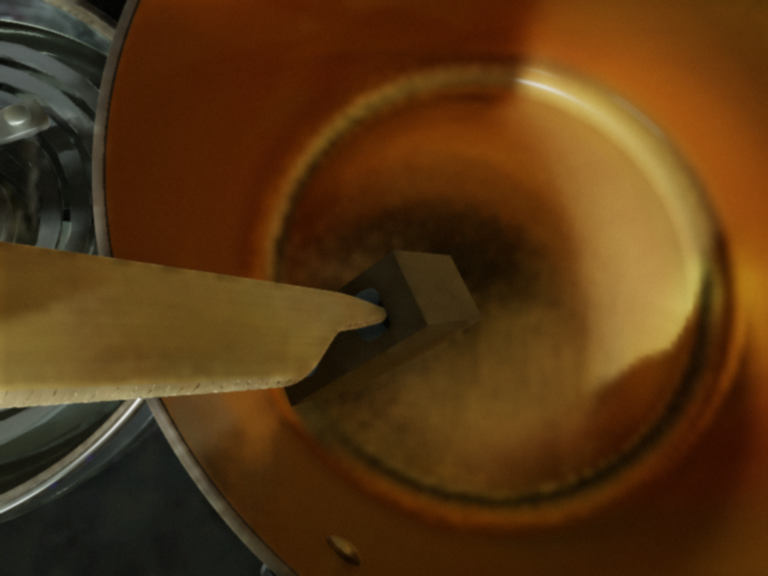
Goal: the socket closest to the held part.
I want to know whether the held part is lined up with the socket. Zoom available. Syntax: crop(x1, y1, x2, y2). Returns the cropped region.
crop(280, 240, 440, 400)
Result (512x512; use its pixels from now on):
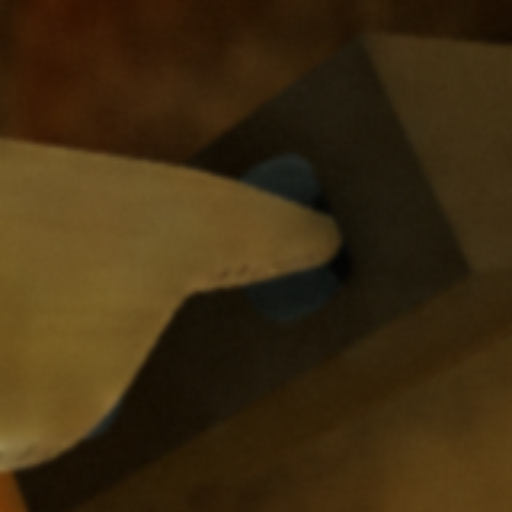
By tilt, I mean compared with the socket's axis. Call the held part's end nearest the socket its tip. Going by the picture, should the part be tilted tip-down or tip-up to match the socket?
tip-up
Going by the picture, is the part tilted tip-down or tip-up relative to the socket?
tip-down
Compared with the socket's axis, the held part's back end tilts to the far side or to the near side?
Near side
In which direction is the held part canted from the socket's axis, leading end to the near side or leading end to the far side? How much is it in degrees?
1.9° to the far side
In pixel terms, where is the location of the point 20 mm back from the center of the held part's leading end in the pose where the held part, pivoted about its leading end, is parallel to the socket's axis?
x=172, y=258
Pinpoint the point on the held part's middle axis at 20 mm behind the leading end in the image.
x=177, y=233
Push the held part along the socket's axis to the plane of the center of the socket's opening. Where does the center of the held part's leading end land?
x=329, y=243
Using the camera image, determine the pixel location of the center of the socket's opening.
x=282, y=238
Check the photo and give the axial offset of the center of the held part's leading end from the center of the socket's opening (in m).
0.0014
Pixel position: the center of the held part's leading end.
x=320, y=244
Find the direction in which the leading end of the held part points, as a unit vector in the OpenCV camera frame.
[0.54, 0.09, 0.84]
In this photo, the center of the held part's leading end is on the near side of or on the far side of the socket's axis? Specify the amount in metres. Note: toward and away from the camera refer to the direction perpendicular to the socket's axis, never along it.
0.0050 m to the near side
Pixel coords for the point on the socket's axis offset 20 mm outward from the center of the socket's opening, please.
x=135, y=251
